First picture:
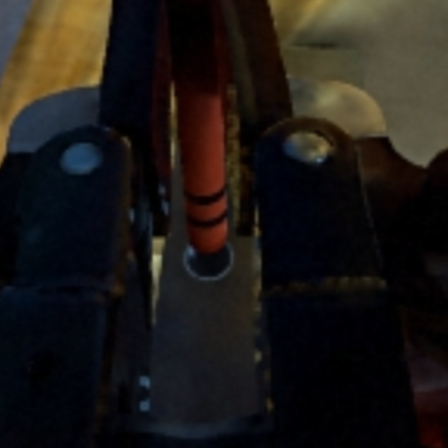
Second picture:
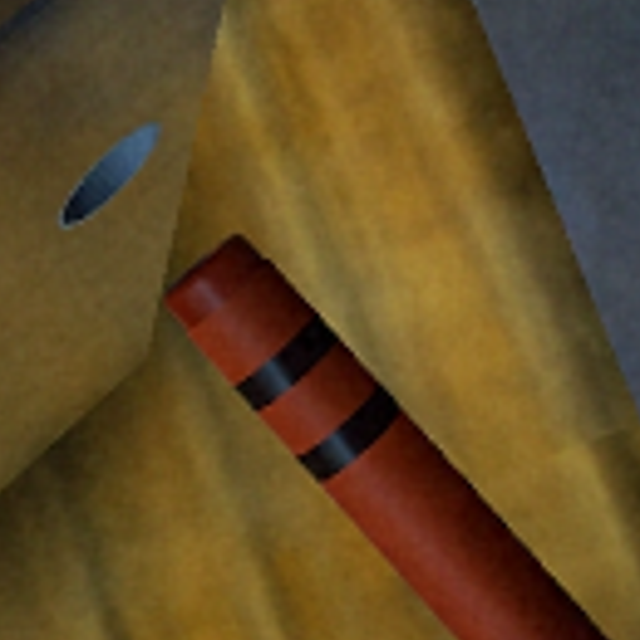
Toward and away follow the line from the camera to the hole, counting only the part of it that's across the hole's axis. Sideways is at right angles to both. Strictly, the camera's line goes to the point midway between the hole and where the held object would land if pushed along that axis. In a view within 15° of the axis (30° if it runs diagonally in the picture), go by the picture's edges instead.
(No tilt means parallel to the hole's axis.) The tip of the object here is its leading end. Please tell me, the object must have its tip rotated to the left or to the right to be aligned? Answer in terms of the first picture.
To the right.
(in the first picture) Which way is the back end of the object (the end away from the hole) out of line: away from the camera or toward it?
Away from the camera
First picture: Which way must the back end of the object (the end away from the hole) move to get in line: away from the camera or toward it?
Toward it
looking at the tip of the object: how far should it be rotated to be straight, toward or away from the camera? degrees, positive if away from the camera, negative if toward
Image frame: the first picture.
+15.4°
